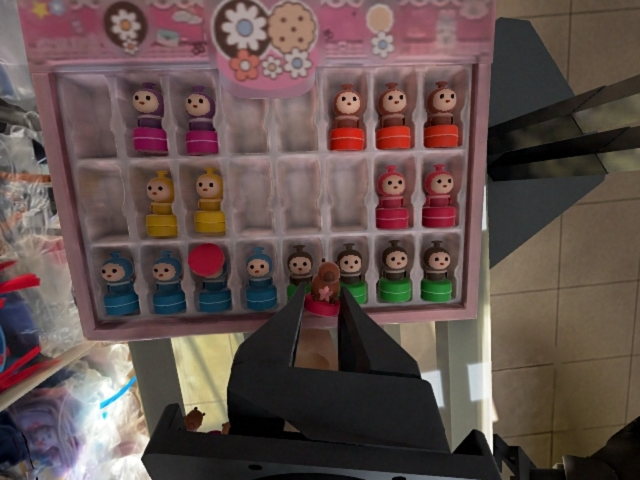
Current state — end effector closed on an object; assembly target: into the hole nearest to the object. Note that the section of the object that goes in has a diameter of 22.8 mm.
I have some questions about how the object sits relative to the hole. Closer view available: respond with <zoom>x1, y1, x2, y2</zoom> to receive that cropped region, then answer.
<zoom>210, 230, 400, 420</zoom>
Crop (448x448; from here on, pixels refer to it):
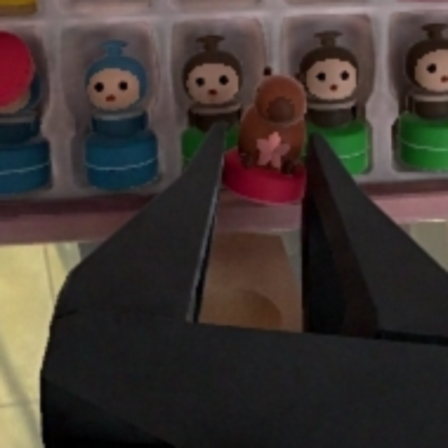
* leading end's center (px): x=261, y=184
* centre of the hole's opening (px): x=232, y=313
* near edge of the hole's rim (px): x=228, y=344
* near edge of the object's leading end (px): x=259, y=203
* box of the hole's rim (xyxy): [183, 286, 282, 345]
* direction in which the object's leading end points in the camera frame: [-0.19, 0.97, 0.17]
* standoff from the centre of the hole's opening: 36 mm
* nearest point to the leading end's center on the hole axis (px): x=249, y=186
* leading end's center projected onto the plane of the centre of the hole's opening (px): x=244, y=310
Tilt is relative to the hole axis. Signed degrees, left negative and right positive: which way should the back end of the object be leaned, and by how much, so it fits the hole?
-4°
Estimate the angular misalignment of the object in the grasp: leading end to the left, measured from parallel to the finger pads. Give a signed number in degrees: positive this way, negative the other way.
4
